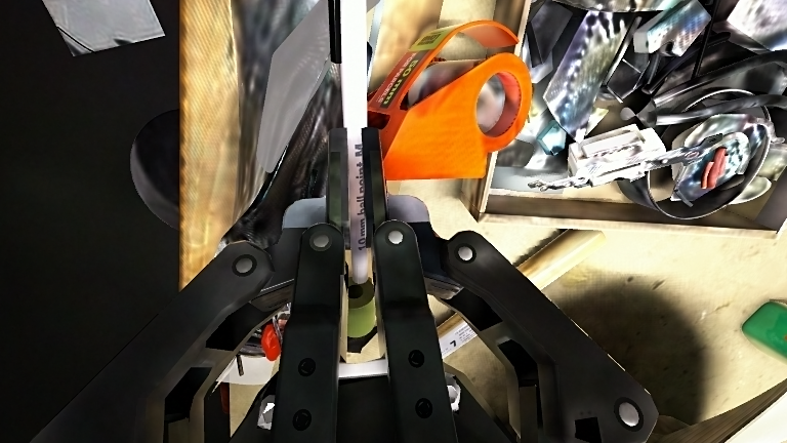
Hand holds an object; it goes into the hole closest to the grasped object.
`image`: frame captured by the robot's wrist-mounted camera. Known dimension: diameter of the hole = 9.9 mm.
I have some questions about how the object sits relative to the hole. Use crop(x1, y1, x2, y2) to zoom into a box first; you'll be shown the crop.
crop(300, 220, 410, 330)
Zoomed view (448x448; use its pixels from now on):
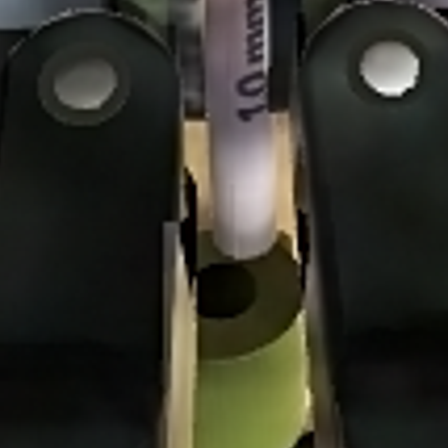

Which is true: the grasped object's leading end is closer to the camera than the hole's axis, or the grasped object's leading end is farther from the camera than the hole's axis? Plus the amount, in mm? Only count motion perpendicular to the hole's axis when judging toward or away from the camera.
closer, 4 mm

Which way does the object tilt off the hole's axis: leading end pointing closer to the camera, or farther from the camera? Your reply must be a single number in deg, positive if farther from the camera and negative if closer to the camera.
2
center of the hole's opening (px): (221, 290)
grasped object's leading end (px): (245, 235)
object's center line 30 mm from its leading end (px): (239, 58)
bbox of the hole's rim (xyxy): [185, 262, 258, 319]
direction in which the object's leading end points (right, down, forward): [-0.05, 0.78, 0.63]
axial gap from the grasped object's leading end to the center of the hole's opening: 14 mm
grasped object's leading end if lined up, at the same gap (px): (216, 217)
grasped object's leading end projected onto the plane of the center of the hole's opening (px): (249, 308)
